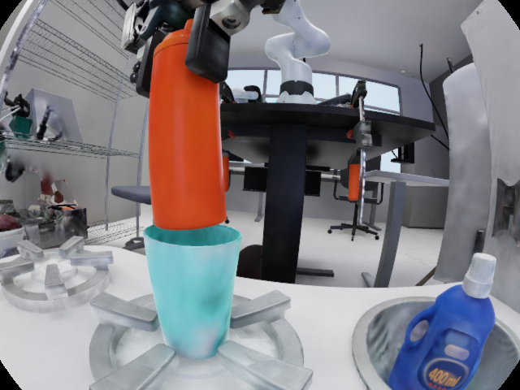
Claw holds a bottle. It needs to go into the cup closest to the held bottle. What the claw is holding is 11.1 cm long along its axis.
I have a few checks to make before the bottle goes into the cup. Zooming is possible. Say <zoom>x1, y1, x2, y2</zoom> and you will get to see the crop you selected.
<zoom>30, 0, 320, 290</zoom>
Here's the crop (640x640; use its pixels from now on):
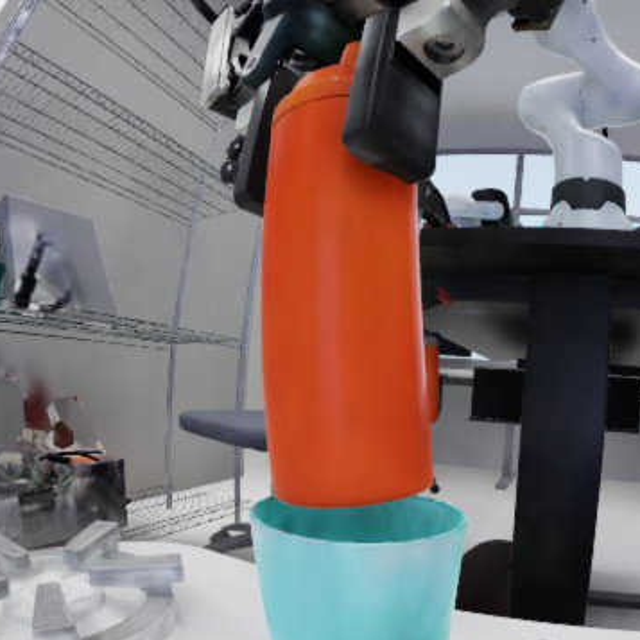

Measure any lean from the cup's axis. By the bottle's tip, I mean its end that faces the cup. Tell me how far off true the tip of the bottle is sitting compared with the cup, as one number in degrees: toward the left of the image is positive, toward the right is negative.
-7°

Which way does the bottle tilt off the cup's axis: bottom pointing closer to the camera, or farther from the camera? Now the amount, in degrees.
0°

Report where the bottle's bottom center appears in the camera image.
(353, 489)

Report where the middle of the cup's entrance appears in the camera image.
(358, 511)

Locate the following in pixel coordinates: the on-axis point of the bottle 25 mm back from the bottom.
(345, 375)

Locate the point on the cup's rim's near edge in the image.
(358, 543)

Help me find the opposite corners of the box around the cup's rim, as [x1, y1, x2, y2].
[255, 489, 461, 543]

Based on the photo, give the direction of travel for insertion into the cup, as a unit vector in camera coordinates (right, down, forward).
[-0.07, 1.00, 0.06]

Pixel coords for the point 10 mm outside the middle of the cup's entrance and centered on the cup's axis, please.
(359, 466)

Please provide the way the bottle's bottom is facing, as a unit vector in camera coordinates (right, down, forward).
[0.04, 0.99, 0.10]

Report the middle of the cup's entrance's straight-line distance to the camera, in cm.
10.6 cm

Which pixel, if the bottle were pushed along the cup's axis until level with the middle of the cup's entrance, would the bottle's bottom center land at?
(353, 510)

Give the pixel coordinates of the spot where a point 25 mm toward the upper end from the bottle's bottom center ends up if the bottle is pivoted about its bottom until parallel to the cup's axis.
(359, 375)
